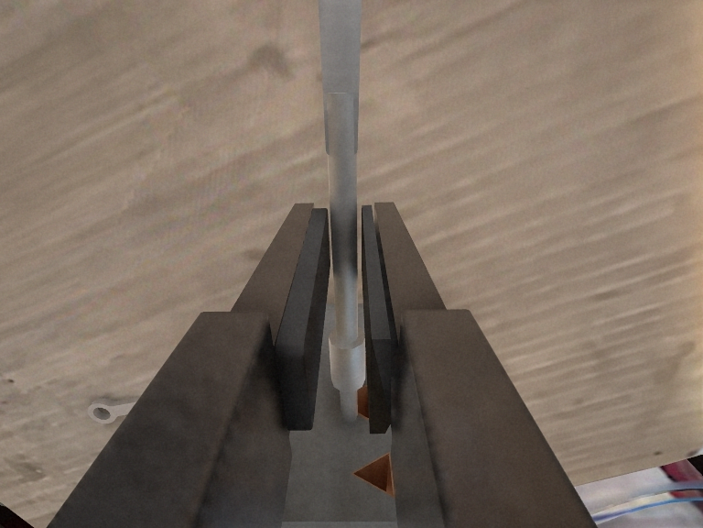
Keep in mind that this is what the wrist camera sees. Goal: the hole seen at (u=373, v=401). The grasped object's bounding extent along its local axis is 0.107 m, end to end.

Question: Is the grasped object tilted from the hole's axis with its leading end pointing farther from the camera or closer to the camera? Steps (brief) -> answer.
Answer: Leading end at [349, 414]
50 mm back along its center line: [345, 267]
If it were straight, that would be at [347, 256]
The difference has a component of 9.5 px closer to the camera
At about 1.8 px/mm, that's 9.5 / 1.8 = 5.3 mm
Its back end leans asin(5.3 / 50) = 6° that way, so its leading end points farther from the camera
=> farther
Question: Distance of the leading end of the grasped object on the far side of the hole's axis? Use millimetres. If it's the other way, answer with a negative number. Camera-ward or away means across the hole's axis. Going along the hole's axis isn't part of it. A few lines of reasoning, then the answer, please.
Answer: Leading end at [349, 414], hole at [373, 401]
Gap along the axis ≈ 1.4 mm
Pushed straight in, it lands at [349, 418]
Its miss has a component of 17.4 px closer to the camera
Scale that way ≈ 2.65 px/mm
Offset = 17.4 / 2.65 = 6.6 mm
=> -6.6
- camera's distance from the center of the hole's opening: 11.4 cm
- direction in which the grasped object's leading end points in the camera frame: [0.01, 0.87, 0.50]
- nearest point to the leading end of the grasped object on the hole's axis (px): [373, 398]
